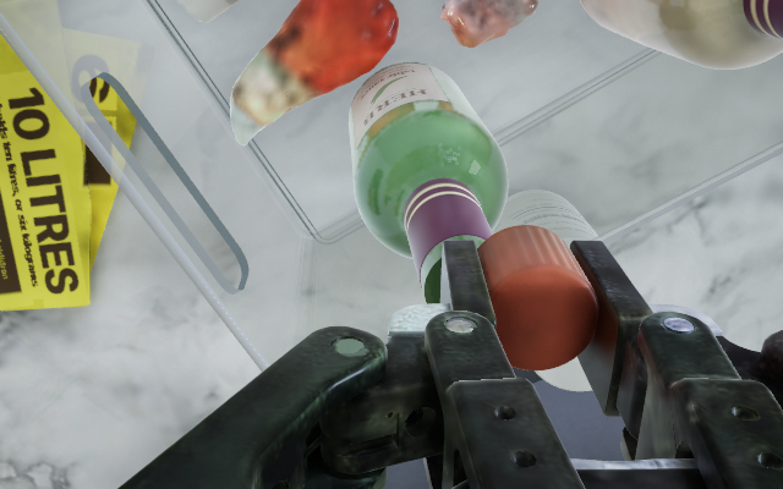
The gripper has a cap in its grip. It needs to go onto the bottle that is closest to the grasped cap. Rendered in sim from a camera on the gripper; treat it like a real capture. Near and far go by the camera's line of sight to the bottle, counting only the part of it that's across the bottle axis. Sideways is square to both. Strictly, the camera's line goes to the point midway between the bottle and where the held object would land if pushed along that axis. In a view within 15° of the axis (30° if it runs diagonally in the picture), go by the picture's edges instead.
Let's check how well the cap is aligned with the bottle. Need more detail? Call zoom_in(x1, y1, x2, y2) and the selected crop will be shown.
zoom_in(390, 100, 670, 380)
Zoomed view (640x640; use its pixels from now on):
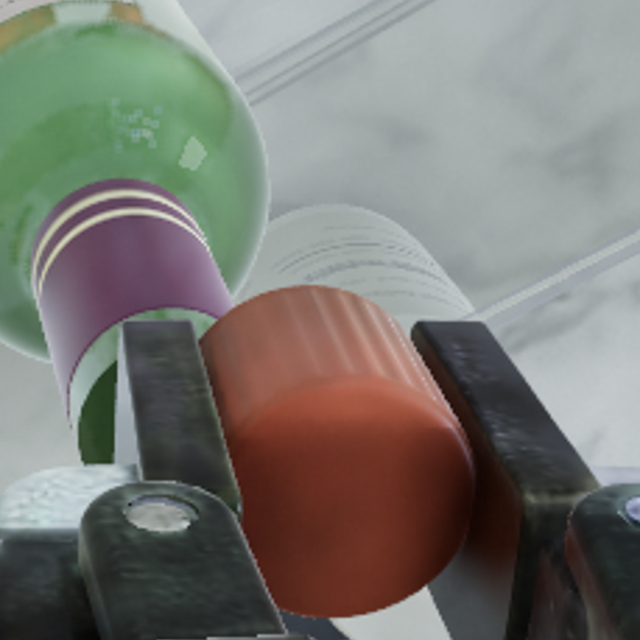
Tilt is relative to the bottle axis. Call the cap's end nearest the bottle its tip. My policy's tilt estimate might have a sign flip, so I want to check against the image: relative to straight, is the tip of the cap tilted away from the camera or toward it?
The tip is tilted away from the camera.
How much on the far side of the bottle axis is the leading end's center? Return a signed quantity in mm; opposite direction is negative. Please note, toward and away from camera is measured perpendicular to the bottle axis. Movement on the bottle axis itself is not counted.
-2.3
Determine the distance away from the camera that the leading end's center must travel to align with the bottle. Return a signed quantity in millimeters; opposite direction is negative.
2.3
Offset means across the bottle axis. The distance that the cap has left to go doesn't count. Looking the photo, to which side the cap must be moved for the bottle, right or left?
Left
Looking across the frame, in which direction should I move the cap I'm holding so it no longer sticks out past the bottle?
To the left.
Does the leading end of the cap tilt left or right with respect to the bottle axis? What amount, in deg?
3 deg right
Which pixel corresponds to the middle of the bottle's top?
[176, 429]
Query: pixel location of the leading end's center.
[299, 398]
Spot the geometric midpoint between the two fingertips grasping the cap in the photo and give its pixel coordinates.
[291, 414]
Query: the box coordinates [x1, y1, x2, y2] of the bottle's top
[76, 337, 276, 518]
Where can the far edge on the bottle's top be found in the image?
[212, 510]
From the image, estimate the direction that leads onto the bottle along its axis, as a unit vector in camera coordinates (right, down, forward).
[-0.06, -0.39, 0.92]
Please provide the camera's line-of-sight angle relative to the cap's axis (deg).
27
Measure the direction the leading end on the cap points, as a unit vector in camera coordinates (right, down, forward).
[-0.01, -0.39, 0.92]
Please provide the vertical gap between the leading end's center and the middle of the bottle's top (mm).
8.2
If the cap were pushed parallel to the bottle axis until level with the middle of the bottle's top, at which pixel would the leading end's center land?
[281, 364]
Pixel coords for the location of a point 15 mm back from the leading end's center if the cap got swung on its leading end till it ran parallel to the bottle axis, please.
[336, 471]
